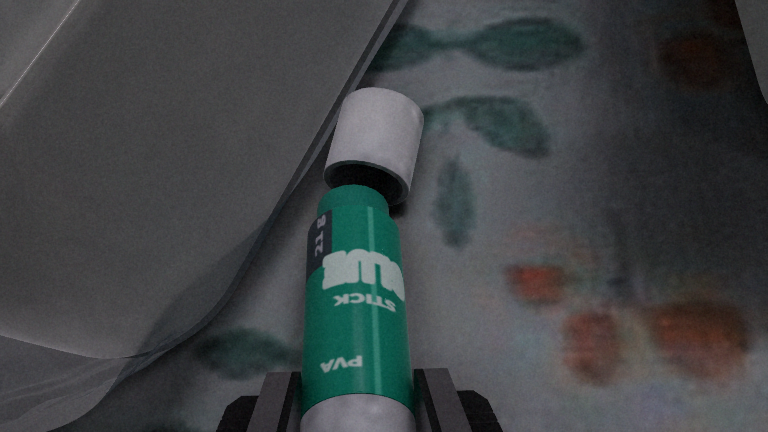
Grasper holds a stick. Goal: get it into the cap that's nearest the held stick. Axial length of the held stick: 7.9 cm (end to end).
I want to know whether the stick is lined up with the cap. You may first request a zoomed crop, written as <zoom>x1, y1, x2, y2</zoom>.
<zoom>150, 82, 500, 432</zoom>
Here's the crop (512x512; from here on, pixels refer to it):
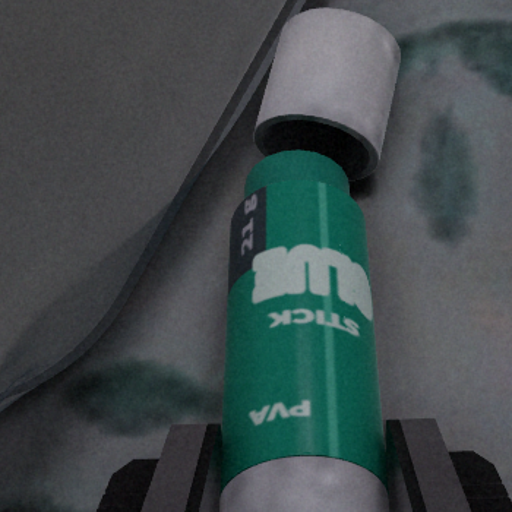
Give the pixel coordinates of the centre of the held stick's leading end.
(297, 188)
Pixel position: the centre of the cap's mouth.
(315, 150)
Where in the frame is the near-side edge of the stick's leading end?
(302, 149)
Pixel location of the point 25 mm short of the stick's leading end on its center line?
(299, 290)
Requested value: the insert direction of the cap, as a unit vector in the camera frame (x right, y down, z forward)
[0.20, -0.87, 0.45]
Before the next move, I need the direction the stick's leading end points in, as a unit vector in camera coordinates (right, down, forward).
[-0.04, -0.69, 0.72]
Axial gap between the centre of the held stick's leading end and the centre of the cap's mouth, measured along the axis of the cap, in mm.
8.9 mm
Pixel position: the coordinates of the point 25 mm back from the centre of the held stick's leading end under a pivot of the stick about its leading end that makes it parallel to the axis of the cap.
(266, 313)
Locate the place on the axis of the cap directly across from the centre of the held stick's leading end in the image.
(305, 191)
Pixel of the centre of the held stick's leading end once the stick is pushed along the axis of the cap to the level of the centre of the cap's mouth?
(307, 148)
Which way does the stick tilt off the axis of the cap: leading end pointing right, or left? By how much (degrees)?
10° left
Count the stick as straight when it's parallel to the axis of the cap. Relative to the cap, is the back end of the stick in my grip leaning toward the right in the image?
Yes
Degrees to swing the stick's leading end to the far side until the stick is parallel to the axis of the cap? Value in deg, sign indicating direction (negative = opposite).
-21
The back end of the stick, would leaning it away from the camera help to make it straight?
Yes
